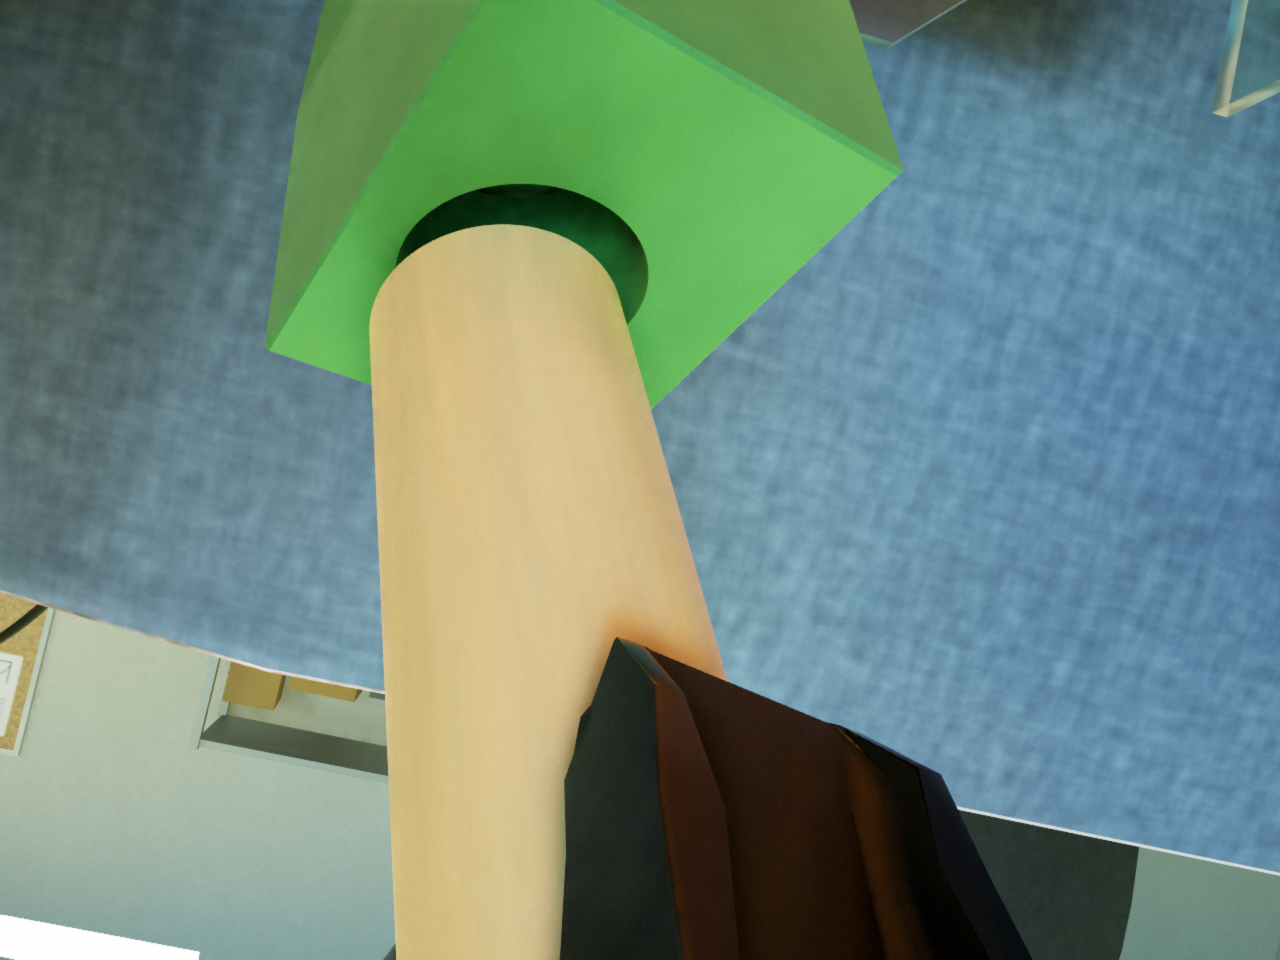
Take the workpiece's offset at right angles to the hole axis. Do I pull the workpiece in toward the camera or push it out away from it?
Pull it in toward the camera, 1 mm.
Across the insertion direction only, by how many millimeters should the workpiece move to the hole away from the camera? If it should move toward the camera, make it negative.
-1 mm
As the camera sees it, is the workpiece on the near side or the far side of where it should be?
the far side
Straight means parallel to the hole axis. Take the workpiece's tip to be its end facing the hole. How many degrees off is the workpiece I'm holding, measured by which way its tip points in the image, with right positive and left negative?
-5°
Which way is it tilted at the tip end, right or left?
left
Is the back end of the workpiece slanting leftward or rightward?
It slants rightward.
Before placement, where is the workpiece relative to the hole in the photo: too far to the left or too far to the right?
It's too far to the left.
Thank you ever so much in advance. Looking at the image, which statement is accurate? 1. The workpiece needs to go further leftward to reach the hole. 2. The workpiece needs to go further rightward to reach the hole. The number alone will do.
2
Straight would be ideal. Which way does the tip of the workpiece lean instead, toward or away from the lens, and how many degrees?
Away from the lens, 8°
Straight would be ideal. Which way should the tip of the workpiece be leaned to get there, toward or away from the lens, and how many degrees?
Toward the lens, 8°
